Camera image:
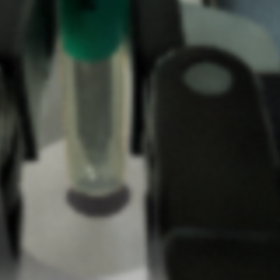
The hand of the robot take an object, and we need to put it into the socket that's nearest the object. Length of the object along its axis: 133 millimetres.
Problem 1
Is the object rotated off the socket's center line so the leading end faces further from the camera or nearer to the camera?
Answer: further
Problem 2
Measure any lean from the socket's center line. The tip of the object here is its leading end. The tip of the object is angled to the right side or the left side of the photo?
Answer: It is angled to the left side.
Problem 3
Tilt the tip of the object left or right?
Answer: Right
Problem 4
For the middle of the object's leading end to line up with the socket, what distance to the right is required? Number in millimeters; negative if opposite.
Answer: 0
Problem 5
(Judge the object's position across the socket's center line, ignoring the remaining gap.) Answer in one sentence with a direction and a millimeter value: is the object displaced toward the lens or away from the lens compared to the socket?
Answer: It is displaced 2 mm toward the lens.
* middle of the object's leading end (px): (96, 188)
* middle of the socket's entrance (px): (98, 195)
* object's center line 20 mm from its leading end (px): (95, 130)
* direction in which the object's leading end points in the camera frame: [0.06, 0.79, 0.62]
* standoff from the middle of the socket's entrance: 5 mm
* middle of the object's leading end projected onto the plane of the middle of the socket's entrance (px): (98, 201)
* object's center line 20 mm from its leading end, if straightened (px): (91, 124)
